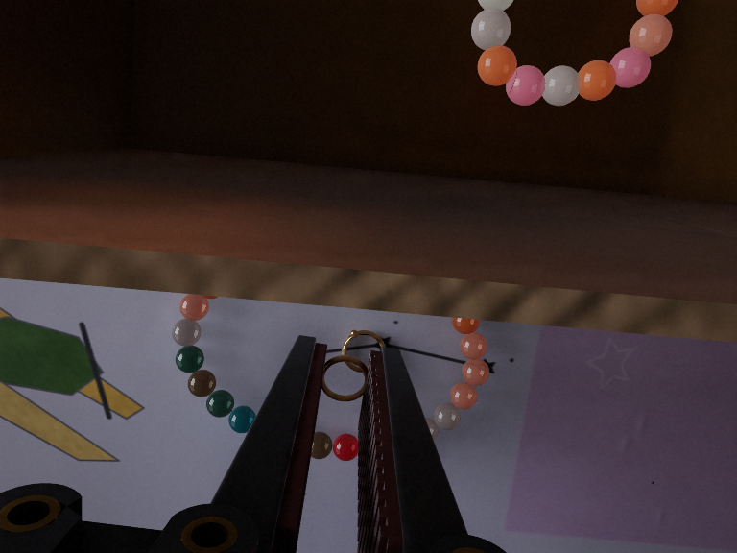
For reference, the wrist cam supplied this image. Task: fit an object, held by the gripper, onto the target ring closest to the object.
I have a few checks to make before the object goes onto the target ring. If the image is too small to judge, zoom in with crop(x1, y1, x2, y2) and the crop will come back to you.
crop(290, 310, 420, 440)
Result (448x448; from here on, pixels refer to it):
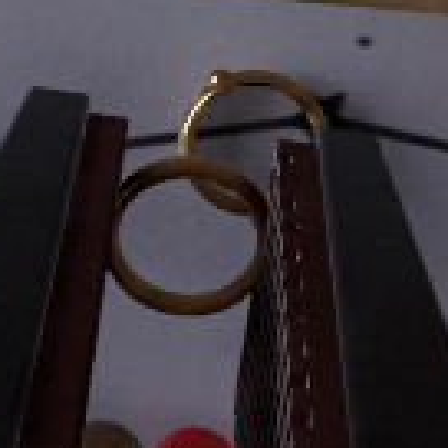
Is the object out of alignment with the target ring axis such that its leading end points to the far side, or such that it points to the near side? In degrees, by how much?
Near side, 7°
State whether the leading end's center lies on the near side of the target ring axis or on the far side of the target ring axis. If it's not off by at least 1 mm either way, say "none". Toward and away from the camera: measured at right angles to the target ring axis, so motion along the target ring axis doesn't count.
none
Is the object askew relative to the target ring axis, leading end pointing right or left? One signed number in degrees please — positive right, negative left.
0
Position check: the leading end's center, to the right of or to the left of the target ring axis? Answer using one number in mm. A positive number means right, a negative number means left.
-4.4
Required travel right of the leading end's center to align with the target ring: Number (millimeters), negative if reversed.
+4.4
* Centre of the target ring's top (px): (252, 144)
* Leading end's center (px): (193, 227)
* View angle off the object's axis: 30°
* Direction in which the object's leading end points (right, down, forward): [0.00, -0.33, 0.94]
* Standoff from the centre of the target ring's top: 18.1 mm
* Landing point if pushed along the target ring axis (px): (199, 142)
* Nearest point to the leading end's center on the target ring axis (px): (252, 229)
